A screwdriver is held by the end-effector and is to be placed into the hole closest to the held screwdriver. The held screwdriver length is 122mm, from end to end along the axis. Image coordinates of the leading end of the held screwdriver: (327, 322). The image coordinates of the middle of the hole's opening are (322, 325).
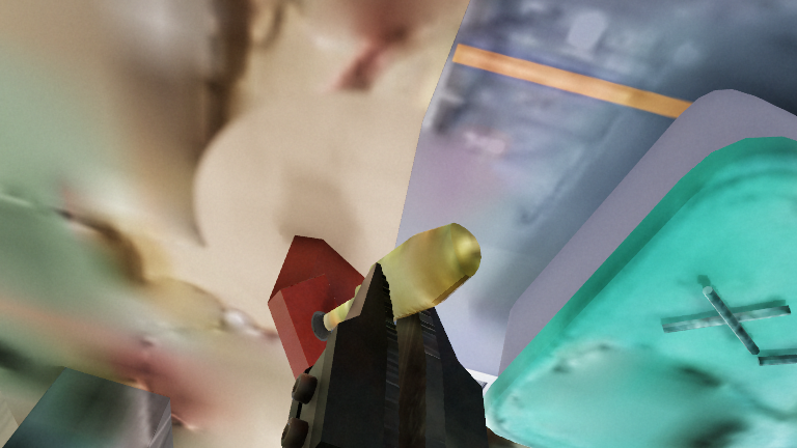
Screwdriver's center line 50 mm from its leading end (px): (364, 304)
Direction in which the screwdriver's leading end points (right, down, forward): [-0.34, 0.27, 0.90]
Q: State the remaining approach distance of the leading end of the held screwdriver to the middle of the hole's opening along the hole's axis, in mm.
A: Unclear when looking along the axis: roughly 0 to 7 mm. A side view would settle it.
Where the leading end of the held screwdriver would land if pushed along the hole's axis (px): (327, 323)
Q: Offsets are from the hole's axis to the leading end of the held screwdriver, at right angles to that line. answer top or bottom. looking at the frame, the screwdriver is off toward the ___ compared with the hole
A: top
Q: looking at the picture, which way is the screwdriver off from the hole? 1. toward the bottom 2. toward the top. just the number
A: 2
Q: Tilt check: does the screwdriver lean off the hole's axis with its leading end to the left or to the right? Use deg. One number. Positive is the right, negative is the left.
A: -1
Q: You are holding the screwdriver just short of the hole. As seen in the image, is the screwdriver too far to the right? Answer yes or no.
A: Yes
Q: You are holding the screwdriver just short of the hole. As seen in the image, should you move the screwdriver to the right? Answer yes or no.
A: No
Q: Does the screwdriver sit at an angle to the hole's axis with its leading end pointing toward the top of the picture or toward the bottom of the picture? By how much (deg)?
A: Down, 1 degree
